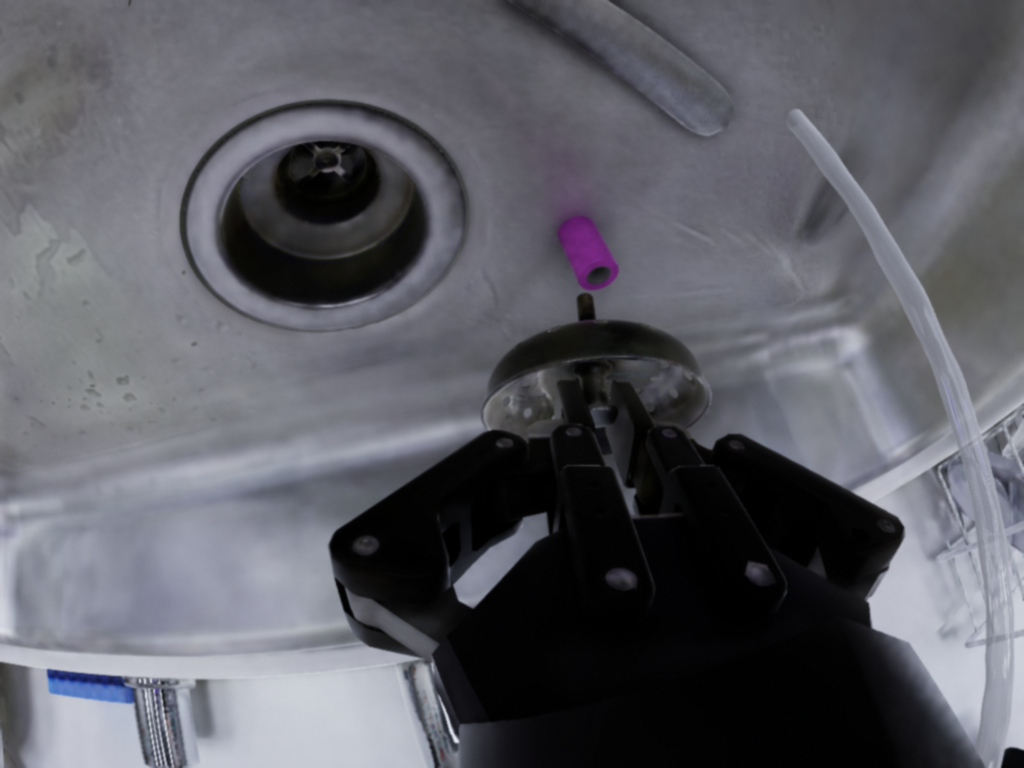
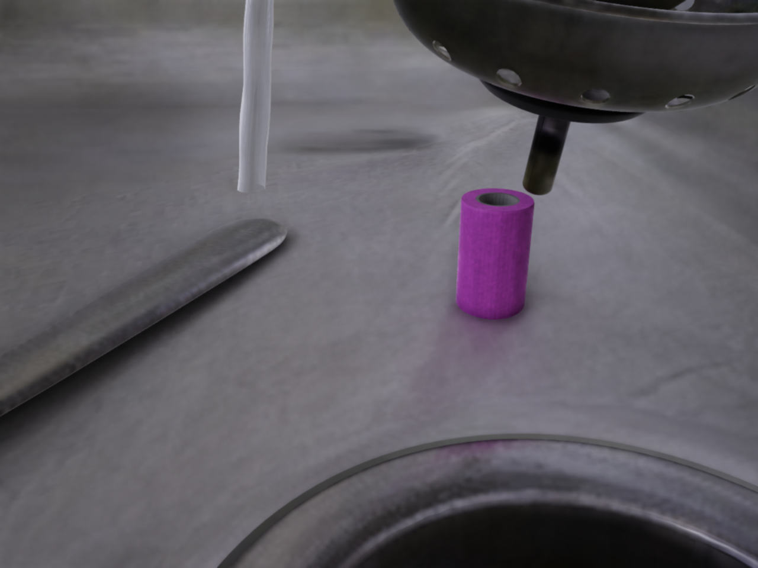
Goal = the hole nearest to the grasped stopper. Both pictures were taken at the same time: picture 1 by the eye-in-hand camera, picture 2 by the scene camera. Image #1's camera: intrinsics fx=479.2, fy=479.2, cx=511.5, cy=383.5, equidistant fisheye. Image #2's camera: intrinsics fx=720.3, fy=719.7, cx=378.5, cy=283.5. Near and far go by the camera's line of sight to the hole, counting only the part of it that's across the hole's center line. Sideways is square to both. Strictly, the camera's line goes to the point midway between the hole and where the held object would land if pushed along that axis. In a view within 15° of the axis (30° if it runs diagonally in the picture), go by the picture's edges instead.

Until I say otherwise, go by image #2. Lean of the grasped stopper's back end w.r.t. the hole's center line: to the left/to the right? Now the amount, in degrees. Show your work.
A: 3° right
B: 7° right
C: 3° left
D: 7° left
Leading end at [536, 189]
30 mm back along its center line: [569, 60]
If it were straight, that would be at [549, 51]
The difference has a component of 19.6 px to the right
At about 5.03 px/mm, that's 19.6 / 5.03 = 3.9 mm
Its back end leans asin(3.9 / 30) = 7° that way, so its leading end points to the left
=> B
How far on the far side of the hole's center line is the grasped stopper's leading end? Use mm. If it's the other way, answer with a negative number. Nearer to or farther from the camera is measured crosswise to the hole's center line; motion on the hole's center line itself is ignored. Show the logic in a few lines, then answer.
Image #2: leading end at [536, 189], hole at [497, 199]
Image #1: leading end at [584, 296], hole at [598, 275]
Let g be the gap along the axis, d the offset away from image #2's camera, and s the offset to the right in image #2
s ≈ 8.5 mm
In image #2 it looks 2.6 mm out along the axis: 0.95 g + 0.31 d - 0.01 s = 2.6
In image #1 it looks -8.8 mm across the axis (right is positive): 0.69 d - 0.72 s = -8.8
Solving: g = 4.1 mm, d = -3.9 mm
=> -3.9
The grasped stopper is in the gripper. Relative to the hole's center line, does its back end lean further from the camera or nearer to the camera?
Nearer
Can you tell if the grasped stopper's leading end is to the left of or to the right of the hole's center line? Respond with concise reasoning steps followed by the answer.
Leading end at [536, 189], hole at [497, 199]
Gap along the axis ≈ 4.1 mm
Pushed straight in, it lands at [534, 207]
Its miss has a component of 37.5 px to the right
Scale that way ≈ 4.39 px/mm
Offset = 37.5 / 4.39 = 8.5 mm
=> Right
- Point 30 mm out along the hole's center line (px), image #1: [627, 334]
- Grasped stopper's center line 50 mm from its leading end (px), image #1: [596, 412]
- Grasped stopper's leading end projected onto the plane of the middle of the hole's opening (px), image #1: [581, 289]
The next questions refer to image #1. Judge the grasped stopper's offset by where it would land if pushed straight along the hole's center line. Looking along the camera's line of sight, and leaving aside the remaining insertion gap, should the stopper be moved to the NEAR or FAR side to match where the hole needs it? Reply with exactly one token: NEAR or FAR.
NEAR
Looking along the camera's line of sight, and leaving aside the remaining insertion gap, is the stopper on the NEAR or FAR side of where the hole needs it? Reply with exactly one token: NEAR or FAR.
FAR
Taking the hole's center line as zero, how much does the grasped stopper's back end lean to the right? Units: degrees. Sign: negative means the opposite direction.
-14
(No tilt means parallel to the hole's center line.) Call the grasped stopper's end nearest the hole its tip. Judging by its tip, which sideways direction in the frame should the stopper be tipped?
Left
